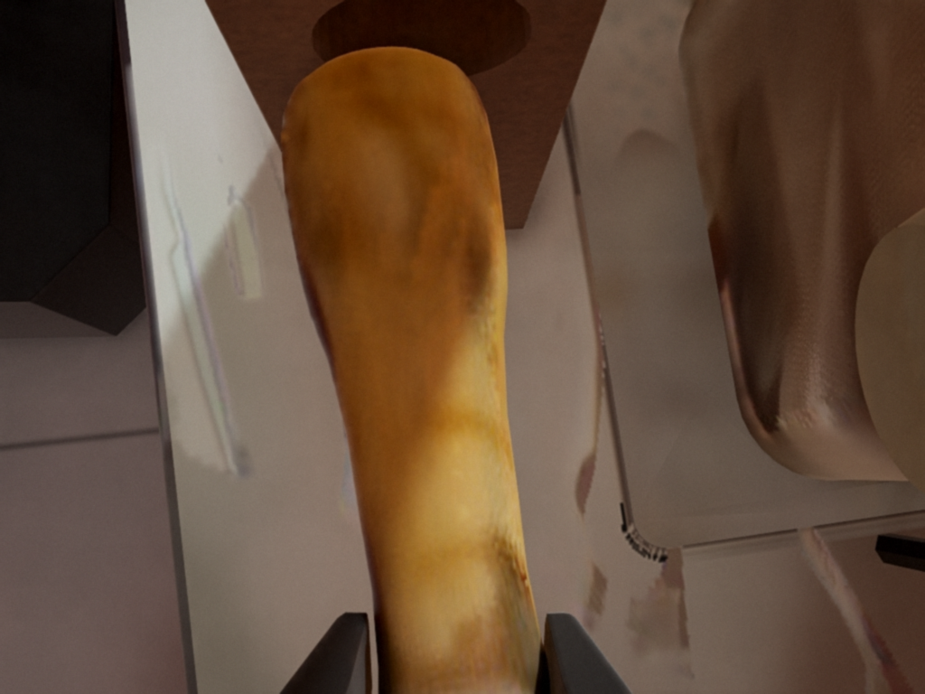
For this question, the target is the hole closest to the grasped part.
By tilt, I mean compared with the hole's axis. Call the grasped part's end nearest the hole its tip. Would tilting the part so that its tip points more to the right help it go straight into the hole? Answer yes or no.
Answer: yes
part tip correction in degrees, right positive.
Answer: 4
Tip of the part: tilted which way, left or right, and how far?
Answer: 4° to the left
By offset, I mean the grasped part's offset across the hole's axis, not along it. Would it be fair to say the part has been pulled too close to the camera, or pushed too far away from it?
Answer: pulled
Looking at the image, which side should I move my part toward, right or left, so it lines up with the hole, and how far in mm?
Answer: Right, 6.3 mm
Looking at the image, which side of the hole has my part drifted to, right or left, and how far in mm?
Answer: Left, 6.3 mm
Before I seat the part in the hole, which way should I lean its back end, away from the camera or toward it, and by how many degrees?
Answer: Away from the camera, by 2 degrees.
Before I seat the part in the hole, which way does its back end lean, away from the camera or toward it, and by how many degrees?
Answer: Toward the camera, by 2 degrees.
